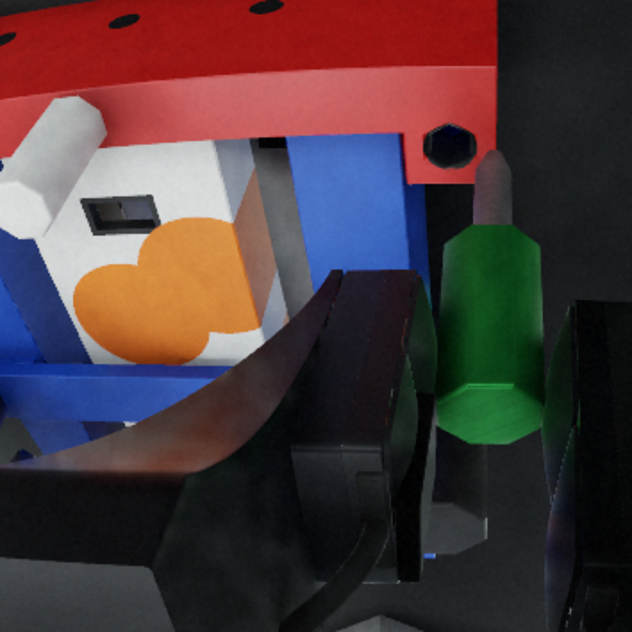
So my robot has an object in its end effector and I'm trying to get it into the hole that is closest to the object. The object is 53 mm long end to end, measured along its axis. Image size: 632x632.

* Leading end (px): (493, 155)
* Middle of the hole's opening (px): (449, 148)
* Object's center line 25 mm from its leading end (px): (491, 259)
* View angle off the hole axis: 33.7 deg
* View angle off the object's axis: 38.4 deg
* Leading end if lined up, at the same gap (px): (449, 156)
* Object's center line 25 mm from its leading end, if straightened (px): (493, 250)
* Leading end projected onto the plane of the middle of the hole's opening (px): (493, 146)
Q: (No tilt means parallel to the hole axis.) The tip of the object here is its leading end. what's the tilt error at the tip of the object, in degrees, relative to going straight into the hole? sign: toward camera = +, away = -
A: +4.3°
